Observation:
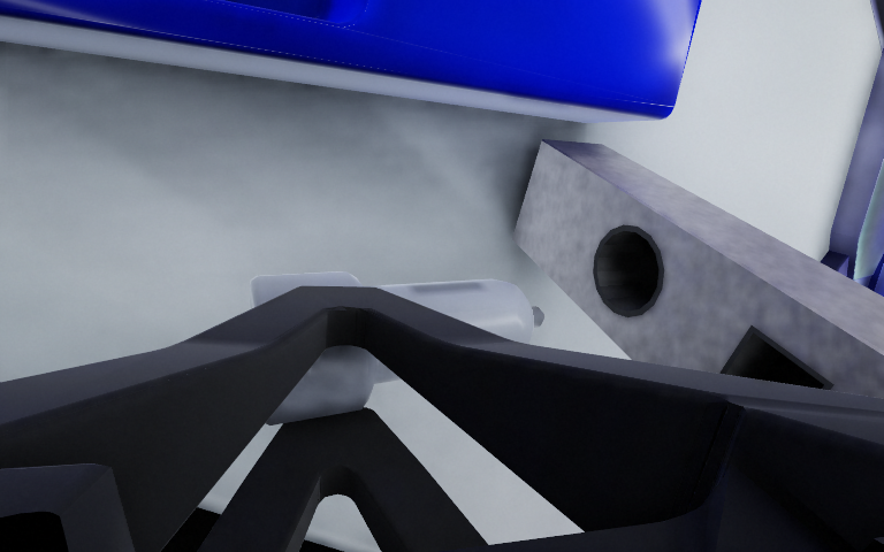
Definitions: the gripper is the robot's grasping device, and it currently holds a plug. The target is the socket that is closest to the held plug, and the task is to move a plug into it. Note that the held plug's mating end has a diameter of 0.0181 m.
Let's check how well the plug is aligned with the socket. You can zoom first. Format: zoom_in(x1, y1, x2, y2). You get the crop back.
zoom_in(400, 200, 700, 500)
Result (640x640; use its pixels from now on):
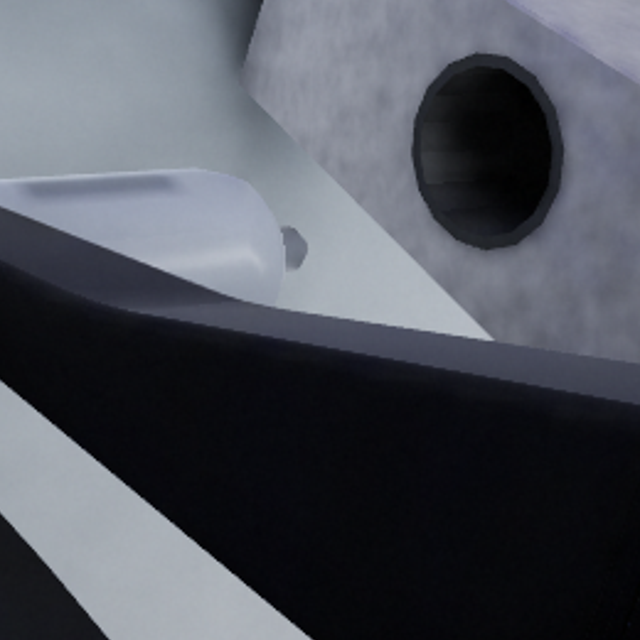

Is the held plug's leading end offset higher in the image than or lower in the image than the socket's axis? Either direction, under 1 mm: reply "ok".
lower
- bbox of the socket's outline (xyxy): [419, 65, 552, 237]
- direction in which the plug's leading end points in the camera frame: [0.91, -0.05, 0.42]

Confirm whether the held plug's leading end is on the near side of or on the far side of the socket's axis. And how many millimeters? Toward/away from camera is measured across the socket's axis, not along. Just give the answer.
far side, 4.3 mm
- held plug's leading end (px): (302, 247)
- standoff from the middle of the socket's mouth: 22.2 mm
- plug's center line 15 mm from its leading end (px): (179, 260)
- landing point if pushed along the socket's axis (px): (460, 231)
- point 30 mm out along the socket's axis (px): (255, 164)
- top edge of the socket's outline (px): (472, 66)
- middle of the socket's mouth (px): (481, 151)
